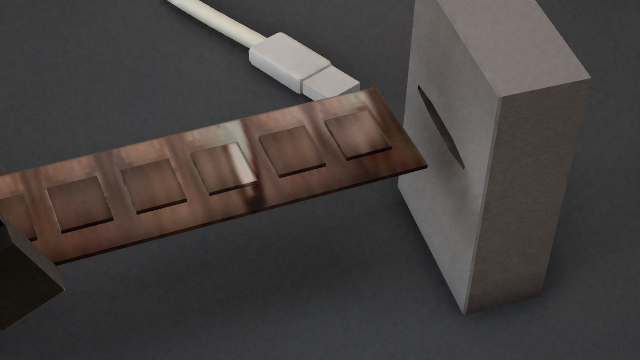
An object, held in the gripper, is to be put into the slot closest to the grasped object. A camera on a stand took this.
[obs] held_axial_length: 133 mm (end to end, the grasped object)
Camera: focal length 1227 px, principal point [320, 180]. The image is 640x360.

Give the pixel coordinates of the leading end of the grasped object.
[401, 125]
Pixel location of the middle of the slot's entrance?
[440, 126]
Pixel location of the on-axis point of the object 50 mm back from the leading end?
[191, 178]
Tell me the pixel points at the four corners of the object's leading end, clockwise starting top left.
[376, 85], [428, 164], [427, 168], [375, 90]
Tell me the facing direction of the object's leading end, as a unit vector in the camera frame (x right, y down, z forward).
[0.92, -0.24, 0.30]
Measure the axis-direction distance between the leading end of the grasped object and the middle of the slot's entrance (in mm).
9.8 mm
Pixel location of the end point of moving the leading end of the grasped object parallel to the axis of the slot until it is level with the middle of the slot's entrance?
[441, 117]
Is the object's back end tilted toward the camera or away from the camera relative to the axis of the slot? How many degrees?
Toward, 4°
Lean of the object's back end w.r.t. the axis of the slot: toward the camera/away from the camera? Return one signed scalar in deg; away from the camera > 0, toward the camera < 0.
-4
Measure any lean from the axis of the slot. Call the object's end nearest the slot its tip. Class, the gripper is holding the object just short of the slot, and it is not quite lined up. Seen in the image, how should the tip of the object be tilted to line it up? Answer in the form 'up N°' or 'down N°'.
down 2°
